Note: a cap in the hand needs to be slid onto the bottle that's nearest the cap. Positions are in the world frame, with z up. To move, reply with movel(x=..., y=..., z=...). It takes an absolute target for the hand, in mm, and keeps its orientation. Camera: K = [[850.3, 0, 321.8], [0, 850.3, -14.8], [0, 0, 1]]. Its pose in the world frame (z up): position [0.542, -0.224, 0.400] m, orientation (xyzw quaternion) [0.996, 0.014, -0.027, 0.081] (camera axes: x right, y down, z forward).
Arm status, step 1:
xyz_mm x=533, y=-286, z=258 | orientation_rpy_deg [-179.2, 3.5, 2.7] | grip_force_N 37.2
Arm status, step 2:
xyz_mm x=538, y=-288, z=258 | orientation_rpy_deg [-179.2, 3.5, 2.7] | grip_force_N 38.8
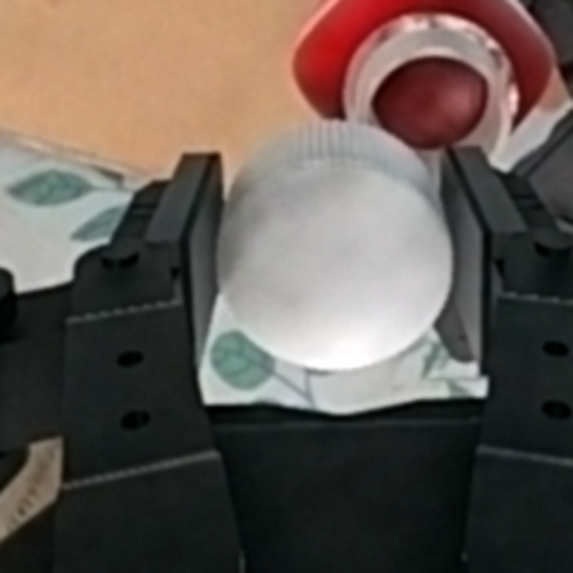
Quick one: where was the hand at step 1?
x=533, y=-286, z=258
